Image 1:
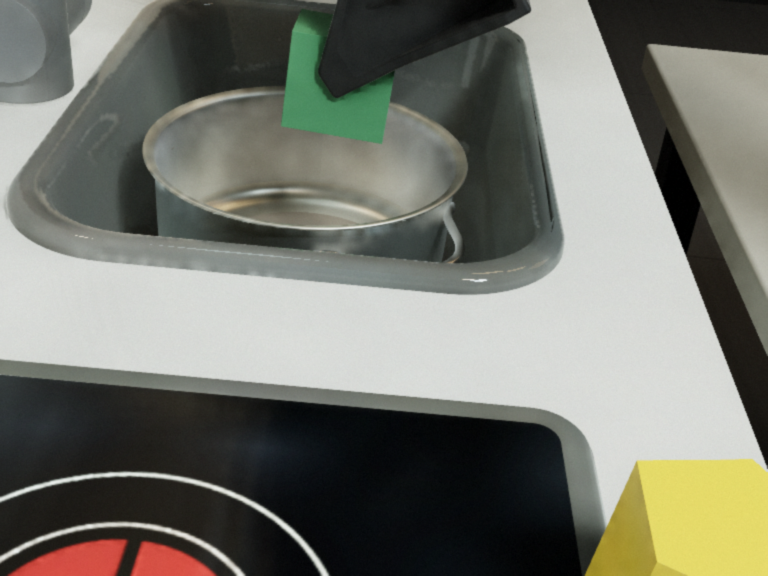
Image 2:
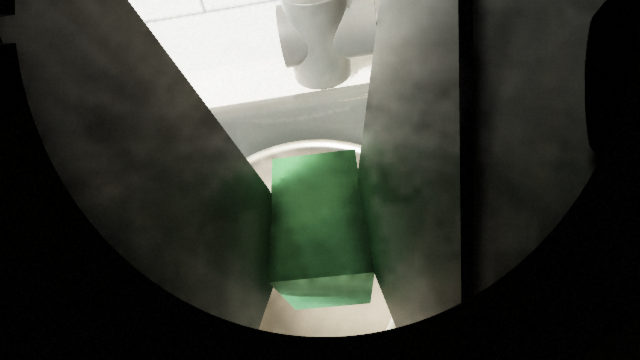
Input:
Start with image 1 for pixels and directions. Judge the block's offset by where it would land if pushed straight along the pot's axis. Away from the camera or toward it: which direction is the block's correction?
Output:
Toward the camera.

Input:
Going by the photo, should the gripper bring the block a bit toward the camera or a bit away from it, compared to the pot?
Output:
A bit toward the camera, 10.5 mm.

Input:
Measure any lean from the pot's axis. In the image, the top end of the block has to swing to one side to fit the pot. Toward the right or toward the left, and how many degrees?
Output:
Toward the left, 4°

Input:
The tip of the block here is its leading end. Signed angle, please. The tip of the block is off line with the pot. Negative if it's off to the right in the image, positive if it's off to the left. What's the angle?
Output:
4°

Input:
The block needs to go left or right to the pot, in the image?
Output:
Left

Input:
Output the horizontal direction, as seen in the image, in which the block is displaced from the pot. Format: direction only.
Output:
right
